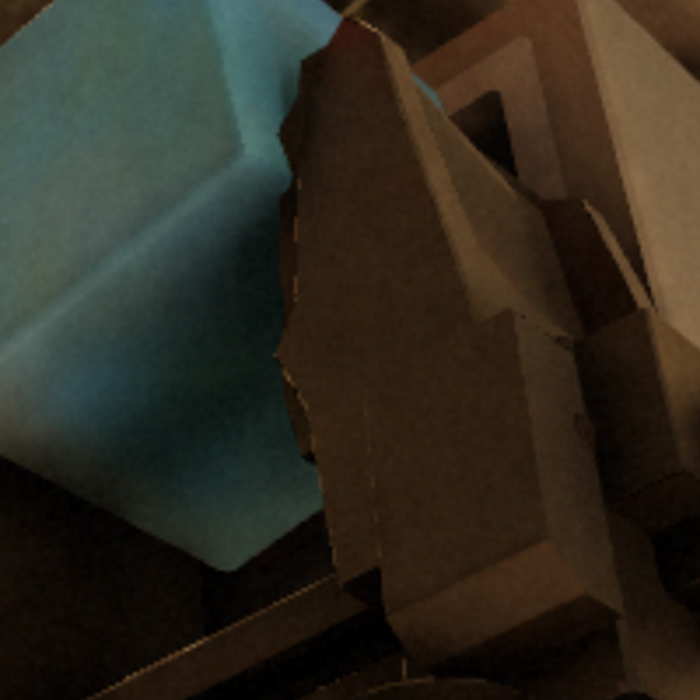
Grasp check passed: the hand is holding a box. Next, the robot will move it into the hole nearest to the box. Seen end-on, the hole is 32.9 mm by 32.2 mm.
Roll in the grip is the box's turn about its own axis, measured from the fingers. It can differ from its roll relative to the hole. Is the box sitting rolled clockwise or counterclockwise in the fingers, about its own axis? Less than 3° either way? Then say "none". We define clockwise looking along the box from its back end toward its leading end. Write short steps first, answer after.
Across its leading end, its midline runs from (200, 433) to (489, 216)
Square in the fingers, that would run from (197, 410) to (495, 239)
So it's rolled about 9° counterclockwise
Answer: counterclockwise
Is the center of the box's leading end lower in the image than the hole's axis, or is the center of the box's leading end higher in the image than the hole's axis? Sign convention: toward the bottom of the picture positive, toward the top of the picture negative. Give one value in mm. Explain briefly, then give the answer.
Leading end at (340, 327), hole at (362, 333)
Gap along the axis ≈ 2.3 mm
Pushed straight in, it lands at (359, 340)
Its miss has a component of 7.6 px toward the bottom of the picture
Scale that way ≈ 12.78 px/mm
Offset = 7.6 / 12.78 = 0.6 mm
Answer: 0.6
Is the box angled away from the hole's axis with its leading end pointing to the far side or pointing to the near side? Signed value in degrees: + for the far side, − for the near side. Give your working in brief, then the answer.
Leading end at (340, 327)
30 mm back along its center line: (61, 142)
If it were straight, that would be at (63, 141)
The difference has a component of 1.8 px to the far side
At about 7.64 px/mm, that's 1.8 / 7.64 = 0.2 mm
Its back end leans asin(0.2 / 30) = 0° that way
Answer: 0
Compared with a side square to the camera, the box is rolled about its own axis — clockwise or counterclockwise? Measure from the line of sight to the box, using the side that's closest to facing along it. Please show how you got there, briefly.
Across its leading end, its midline runs from (200, 433) to (489, 216)
Square to the camera, that would run from (232, 491) to (447, 167)
So it's rolled about 29° clockwise
Answer: clockwise
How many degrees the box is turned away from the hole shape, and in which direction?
8° counterclockwise
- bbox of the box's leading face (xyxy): [174, 92, 542, 582]
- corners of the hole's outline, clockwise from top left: (197, 272), (499, 84), (568, 408), (218, 597)
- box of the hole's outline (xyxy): [197, 84, 568, 597]
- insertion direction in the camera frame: [0.60, 0.48, 0.64]
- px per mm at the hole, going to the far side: 8.4
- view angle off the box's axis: 50°
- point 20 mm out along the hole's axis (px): (190, 216)
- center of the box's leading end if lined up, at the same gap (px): (344, 320)
